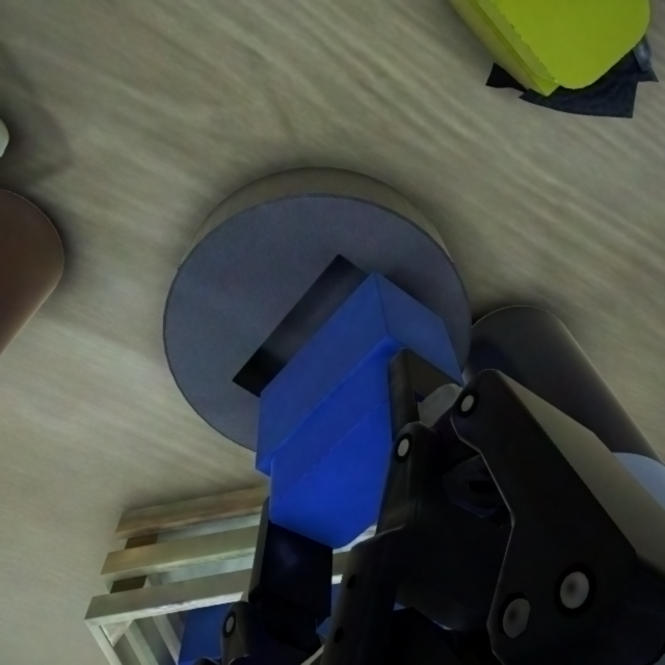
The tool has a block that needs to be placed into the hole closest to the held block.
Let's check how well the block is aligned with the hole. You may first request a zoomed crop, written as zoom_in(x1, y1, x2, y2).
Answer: zoom_in(200, 150, 580, 530)
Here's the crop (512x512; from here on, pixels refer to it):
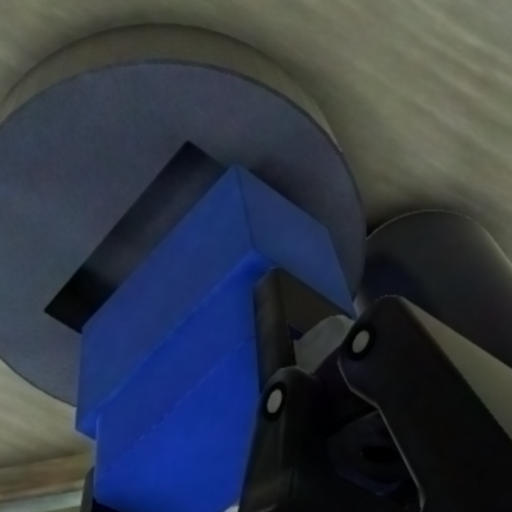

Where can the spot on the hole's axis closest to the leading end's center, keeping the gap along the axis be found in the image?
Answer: (160, 283)

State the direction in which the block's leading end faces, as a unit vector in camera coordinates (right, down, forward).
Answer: [-0.05, -0.54, 0.84]

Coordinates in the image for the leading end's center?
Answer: (200, 280)

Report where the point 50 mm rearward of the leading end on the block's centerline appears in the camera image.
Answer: (216, 416)

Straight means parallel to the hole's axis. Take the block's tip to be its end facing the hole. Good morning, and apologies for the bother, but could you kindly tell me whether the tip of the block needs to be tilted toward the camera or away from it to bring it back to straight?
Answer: Away

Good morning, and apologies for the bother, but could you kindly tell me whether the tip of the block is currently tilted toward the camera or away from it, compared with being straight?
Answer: Toward

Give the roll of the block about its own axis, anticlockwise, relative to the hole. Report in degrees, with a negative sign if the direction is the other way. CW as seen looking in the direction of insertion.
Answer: -0.5

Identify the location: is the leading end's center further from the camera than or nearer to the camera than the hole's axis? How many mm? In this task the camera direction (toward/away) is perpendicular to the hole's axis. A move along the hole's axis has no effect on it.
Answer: 0 mm

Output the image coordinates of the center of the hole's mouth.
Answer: (160, 262)

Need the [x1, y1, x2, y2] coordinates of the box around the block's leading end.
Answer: [81, 161, 328, 380]

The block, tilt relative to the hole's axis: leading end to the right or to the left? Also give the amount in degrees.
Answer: left, 0.7°

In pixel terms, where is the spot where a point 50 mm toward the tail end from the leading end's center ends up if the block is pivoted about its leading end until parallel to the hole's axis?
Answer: (213, 404)

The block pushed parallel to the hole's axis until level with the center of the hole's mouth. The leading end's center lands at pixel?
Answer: (198, 258)

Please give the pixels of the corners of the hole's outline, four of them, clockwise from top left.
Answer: (187, 139), (284, 210), (136, 368), (42, 311)
